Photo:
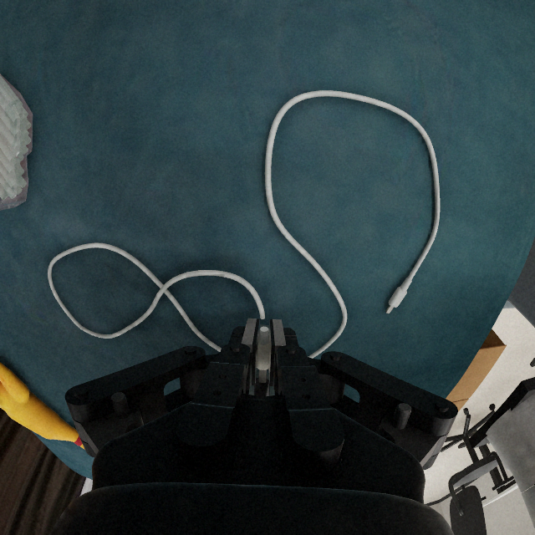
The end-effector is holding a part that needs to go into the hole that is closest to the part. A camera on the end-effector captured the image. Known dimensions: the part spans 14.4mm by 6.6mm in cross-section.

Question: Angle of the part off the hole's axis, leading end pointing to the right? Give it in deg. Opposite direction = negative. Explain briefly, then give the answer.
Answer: Leading end at (262, 374)
30 mm back along its center line: (263, 338)
If it were straight, that would be at (268, 338)
The difference has a component of 4.1 px to the left
At about 1.92 px/mm, that's 4.1 / 1.92 = 2.1 mm
Its rear end leans asin(2.1 / 30) = 4° that way, so its leading end points to the right
Answer: 4

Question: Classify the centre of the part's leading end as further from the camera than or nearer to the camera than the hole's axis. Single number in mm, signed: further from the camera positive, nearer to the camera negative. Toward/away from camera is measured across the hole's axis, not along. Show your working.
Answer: Leading end at (262, 374), hole at (261, 389)
Gap along the axis ≈ 2.4 mm
Pushed straight in, it lands at (262, 377)
Its miss has a component of 12.4 px further from the camera
Scale that way ≈ 1.31 px/mm
Offset = 12.4 / 1.31 = 9.5 mm
Answer: 9.5

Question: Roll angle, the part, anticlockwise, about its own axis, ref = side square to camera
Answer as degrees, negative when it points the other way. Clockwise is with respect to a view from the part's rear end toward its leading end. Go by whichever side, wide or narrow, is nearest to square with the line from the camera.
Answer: 0
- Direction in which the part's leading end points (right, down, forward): [-0.03, 0.88, 0.48]
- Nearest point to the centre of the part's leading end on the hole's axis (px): (262, 387)
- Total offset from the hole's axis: 9.5 mm
